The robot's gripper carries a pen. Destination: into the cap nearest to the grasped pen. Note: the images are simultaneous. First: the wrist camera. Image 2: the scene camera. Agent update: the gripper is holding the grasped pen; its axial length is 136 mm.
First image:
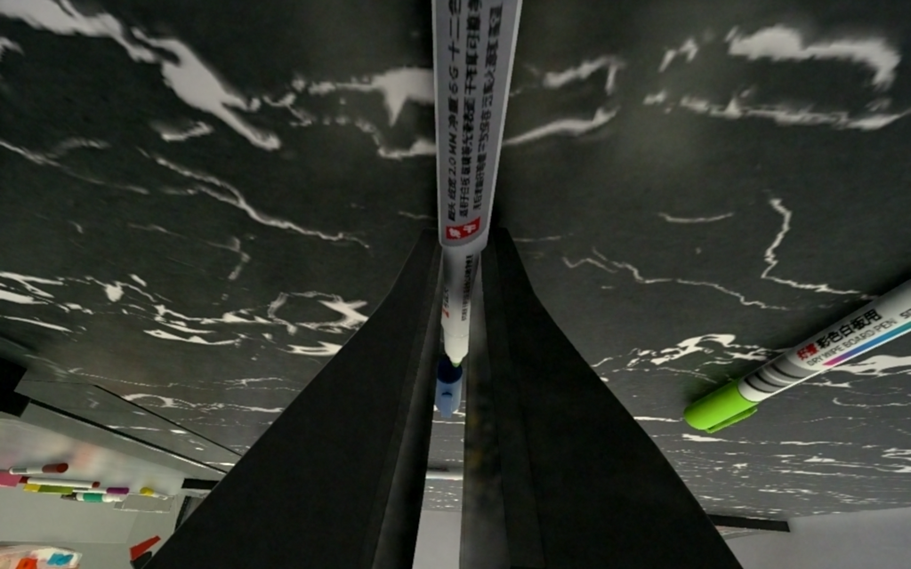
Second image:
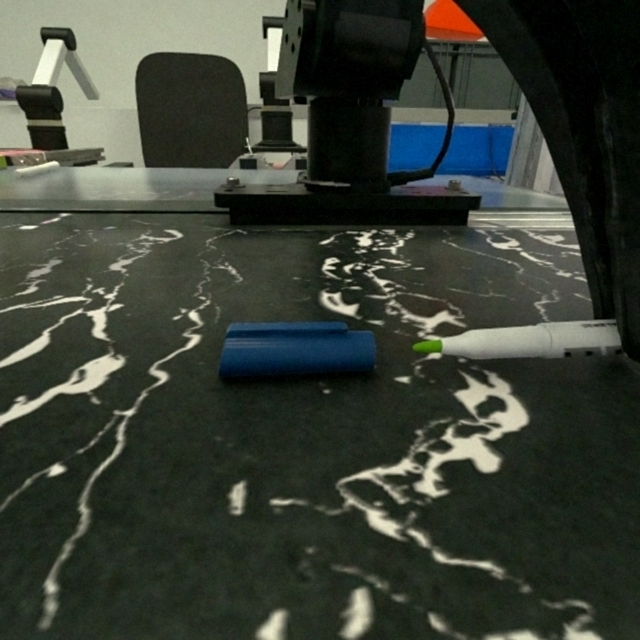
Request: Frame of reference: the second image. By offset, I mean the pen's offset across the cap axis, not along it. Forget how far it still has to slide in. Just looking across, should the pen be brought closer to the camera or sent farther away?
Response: farther away
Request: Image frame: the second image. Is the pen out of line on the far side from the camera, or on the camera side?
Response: On the camera side, 3 mm.
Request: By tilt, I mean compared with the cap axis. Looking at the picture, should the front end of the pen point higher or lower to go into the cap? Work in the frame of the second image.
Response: higher
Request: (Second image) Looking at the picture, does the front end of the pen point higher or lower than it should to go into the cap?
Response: lower
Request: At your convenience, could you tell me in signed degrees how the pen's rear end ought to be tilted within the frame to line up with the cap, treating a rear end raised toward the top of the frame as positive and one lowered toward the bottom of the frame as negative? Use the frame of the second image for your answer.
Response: -2°
